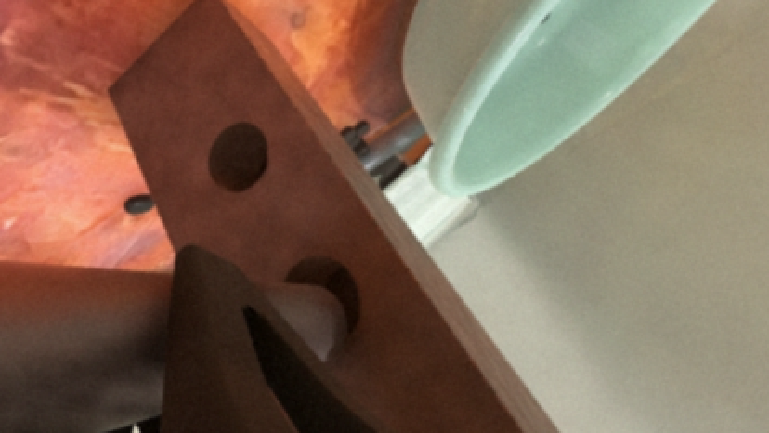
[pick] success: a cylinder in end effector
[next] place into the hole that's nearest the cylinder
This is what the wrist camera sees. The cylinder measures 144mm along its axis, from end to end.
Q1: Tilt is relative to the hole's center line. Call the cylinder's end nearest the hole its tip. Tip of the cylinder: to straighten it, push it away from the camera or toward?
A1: Toward
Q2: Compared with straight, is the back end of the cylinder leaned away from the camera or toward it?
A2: Toward the camera
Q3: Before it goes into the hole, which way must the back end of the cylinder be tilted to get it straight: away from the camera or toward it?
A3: The back end must be tilted 3° away from the camera.
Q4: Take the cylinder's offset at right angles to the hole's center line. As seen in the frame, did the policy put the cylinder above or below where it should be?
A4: Below
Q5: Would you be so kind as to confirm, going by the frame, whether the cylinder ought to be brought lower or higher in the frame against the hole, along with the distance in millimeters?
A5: Higher, 6 mm
